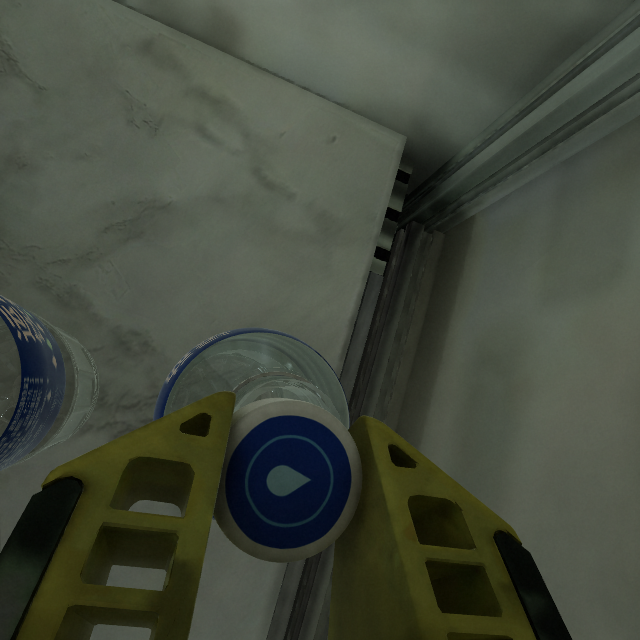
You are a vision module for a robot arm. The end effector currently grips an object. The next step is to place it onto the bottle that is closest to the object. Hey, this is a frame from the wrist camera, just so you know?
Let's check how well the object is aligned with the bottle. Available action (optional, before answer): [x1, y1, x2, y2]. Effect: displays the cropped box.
[180, 330, 490, 640]
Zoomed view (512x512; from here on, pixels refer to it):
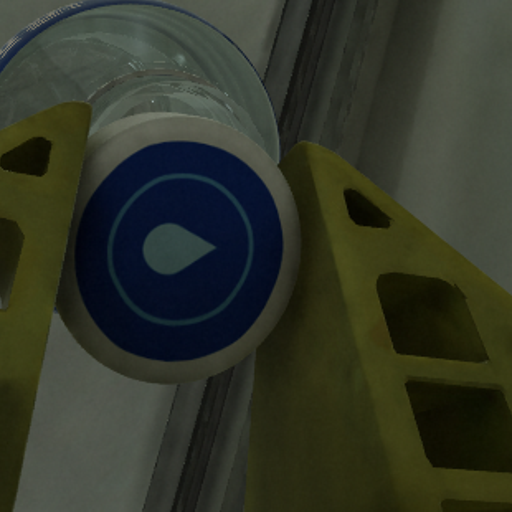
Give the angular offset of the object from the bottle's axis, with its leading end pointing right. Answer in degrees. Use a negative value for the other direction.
1
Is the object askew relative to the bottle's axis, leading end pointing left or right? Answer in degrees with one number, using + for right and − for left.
1
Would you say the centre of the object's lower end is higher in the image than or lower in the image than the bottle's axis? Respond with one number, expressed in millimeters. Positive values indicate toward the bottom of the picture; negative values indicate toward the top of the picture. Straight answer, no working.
7
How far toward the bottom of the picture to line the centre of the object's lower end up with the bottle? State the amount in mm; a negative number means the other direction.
-7
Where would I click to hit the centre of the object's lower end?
[158, 229]
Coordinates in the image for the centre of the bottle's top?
[179, 176]
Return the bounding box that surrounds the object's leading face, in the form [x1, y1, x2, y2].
[39, 112, 268, 351]
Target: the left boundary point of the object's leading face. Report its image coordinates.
[39, 234]
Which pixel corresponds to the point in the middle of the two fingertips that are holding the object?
[176, 136]
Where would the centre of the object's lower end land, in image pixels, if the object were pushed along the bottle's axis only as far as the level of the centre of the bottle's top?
[156, 227]
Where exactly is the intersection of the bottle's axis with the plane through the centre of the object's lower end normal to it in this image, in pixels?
[182, 177]
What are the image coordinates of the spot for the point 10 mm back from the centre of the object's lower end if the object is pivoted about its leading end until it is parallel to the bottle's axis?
[173, 241]
